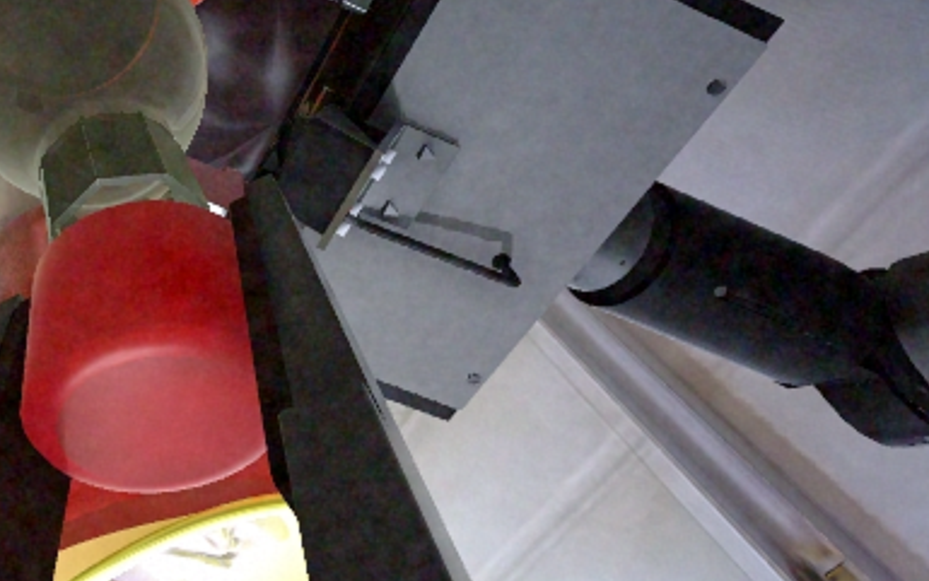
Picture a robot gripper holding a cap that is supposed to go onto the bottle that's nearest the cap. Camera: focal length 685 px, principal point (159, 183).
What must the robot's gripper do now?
Swing the cap's tail end 9 degrees right, pivoting on its leading end. Move the cap 1 mm to the far side. Then guide it straight on.
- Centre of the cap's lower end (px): (148, 282)
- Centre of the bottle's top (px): (131, 242)
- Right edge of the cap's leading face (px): (256, 258)
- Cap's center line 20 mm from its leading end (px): (160, 403)
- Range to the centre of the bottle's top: 10.5 cm
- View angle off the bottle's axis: 39 degrees
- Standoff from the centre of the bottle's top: 11 mm
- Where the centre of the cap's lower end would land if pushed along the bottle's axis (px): (133, 234)
